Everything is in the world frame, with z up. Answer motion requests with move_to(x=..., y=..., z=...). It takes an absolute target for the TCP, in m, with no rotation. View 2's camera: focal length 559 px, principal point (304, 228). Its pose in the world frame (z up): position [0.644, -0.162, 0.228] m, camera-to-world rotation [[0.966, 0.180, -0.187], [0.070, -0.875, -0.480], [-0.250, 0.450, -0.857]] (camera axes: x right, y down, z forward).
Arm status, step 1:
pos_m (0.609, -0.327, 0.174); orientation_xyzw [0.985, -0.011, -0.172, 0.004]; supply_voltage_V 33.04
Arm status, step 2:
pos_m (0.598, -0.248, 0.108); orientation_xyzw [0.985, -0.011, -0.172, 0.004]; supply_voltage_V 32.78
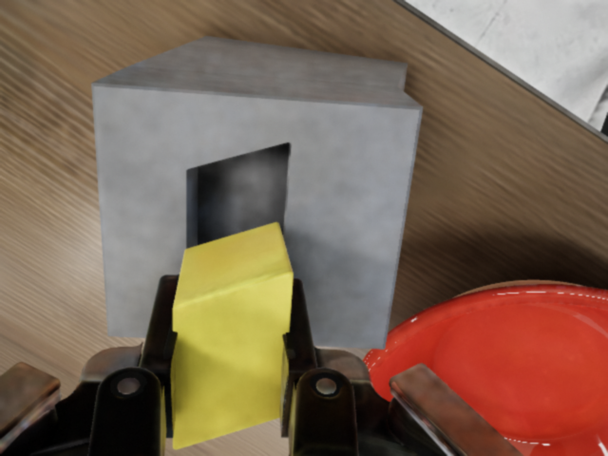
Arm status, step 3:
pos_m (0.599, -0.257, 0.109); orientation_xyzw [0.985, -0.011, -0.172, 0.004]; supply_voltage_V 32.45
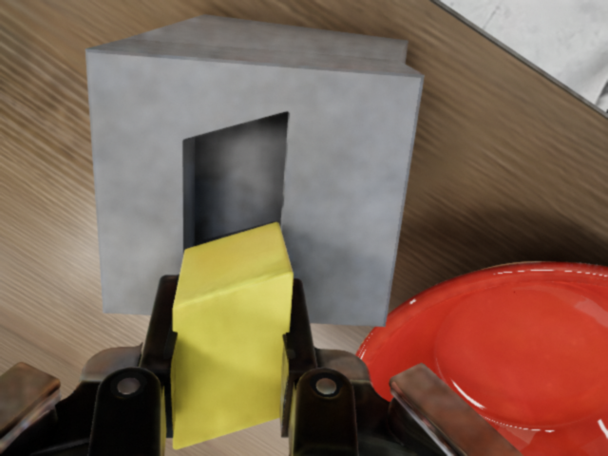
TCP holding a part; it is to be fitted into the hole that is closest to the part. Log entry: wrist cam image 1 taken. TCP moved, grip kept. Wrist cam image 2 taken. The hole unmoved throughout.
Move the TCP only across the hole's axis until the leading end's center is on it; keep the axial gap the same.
move_to(x=0.598, y=-0.226, z=0.106)
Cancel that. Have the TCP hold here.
move_to(x=0.599, y=-0.257, z=0.109)
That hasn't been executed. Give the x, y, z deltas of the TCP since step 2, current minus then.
(0.001, -0.009, 0.001)
